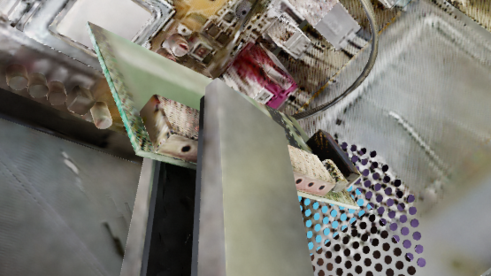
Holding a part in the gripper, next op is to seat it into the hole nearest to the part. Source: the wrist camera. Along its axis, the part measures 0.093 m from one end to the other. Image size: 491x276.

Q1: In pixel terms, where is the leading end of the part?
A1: (330, 153)

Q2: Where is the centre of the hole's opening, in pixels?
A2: (381, 165)

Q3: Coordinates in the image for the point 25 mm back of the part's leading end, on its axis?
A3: (292, 138)

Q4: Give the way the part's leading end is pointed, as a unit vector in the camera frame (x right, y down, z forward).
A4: [0.62, 0.25, 0.75]

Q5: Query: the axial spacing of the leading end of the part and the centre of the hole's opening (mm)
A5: 66.3 mm

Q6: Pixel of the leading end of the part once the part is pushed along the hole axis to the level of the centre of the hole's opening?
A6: (394, 191)

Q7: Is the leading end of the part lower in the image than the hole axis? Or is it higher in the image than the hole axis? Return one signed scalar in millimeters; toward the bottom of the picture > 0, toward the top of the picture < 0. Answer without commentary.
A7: 14.3

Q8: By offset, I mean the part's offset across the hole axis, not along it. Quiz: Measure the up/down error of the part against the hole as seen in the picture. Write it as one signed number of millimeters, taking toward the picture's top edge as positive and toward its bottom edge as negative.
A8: -14.3 mm

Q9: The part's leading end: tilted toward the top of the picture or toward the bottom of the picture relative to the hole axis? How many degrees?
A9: Up, 3°

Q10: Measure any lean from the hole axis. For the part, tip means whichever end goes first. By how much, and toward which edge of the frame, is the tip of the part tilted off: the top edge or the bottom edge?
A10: 3° toward the top edge
